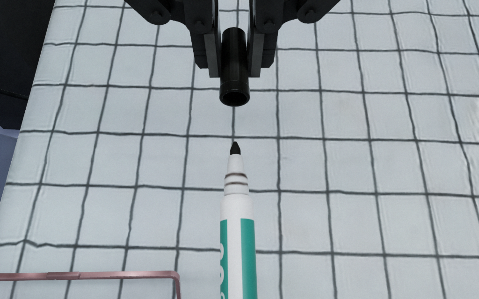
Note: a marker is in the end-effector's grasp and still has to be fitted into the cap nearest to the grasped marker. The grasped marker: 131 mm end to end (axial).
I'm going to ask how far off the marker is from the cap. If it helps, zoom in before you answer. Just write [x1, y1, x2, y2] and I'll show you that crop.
[160, 70, 300, 210]
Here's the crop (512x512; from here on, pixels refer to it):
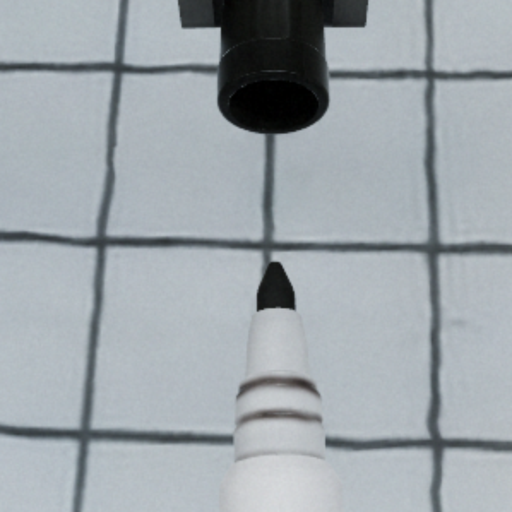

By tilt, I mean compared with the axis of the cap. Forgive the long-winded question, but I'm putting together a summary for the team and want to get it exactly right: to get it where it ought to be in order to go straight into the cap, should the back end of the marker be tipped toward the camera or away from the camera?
Toward

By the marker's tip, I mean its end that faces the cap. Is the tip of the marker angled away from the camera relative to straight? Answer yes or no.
no

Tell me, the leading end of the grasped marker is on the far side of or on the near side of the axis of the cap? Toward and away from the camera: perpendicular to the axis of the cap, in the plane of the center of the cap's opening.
Far side
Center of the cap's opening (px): [273, 106]
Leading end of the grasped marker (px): [274, 262]
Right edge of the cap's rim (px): [318, 105]
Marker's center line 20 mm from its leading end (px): [278, 400]
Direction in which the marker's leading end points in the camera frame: [-0.03, -0.93, 0.37]
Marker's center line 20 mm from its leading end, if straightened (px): [276, 396]
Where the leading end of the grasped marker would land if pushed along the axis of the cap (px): [273, 121]
